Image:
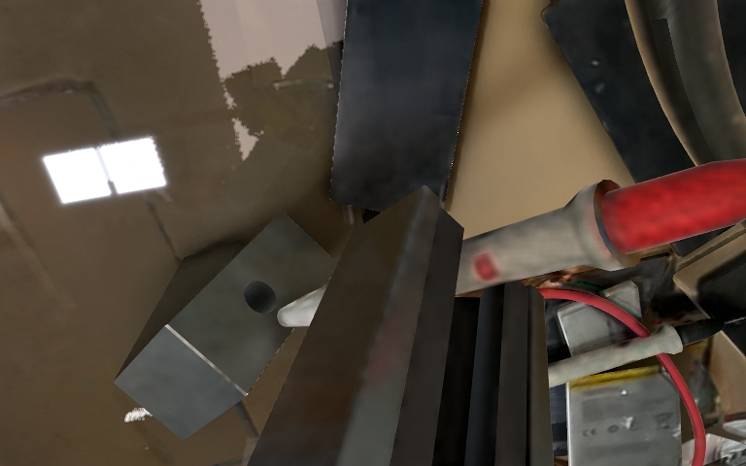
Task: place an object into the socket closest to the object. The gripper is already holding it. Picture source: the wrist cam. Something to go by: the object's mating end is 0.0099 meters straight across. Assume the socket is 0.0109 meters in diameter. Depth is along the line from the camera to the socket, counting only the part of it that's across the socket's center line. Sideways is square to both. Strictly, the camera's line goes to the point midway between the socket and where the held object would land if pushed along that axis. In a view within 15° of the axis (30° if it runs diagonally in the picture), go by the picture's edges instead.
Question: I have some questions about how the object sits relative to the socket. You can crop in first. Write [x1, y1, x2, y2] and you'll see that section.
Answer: [200, 230, 340, 370]
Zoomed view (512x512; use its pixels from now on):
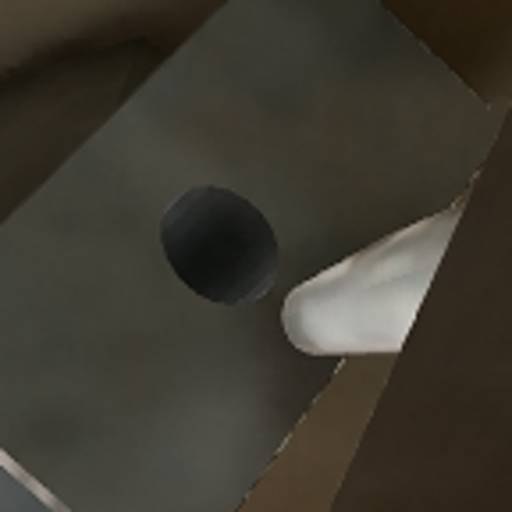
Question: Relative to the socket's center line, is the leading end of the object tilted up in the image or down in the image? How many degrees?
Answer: up, 11°
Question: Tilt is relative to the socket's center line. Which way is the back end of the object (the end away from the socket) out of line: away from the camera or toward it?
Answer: Toward it
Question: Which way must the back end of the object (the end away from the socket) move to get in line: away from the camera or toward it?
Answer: Away from the camera
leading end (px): (314, 318)
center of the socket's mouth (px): (221, 244)
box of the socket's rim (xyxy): [161, 186, 279, 304]
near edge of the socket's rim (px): (179, 278)
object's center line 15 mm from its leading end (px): (408, 291)
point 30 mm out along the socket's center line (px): (417, 65)
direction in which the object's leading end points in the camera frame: [-0.61, 0.26, 0.75]
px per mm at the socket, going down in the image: 12.0
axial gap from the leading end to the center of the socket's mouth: 2.2 mm
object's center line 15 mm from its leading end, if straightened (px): (412, 237)
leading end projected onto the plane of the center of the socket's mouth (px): (301, 329)
